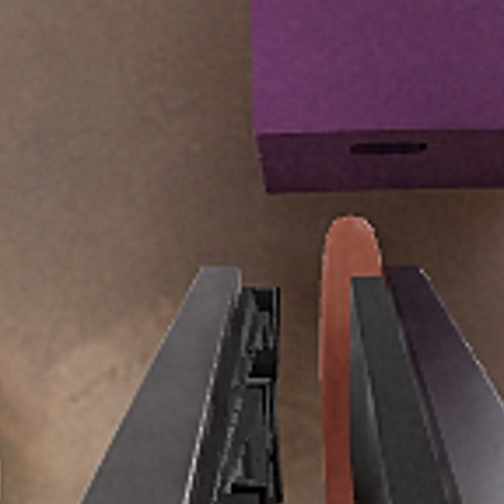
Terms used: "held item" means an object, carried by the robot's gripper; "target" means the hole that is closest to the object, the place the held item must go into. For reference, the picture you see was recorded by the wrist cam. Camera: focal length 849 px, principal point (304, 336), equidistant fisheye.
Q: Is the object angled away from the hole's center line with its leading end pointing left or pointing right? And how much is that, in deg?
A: 0.5 degrees left
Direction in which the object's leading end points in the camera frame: [-0.05, -0.99, 0.09]
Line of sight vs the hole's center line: 71.2 degrees
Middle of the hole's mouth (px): (387, 148)

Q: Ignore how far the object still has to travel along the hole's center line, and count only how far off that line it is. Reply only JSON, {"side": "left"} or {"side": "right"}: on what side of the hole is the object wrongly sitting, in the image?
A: {"side": "left"}

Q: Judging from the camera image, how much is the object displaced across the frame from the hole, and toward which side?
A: 4.6 mm toward the left
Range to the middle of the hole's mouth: 9.4 cm
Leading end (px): (349, 216)
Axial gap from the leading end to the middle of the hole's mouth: 7.9 mm
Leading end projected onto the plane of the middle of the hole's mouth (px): (345, 146)

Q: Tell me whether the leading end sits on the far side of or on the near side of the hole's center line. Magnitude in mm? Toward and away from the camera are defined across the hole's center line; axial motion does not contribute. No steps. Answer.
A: 1.3 mm to the near side
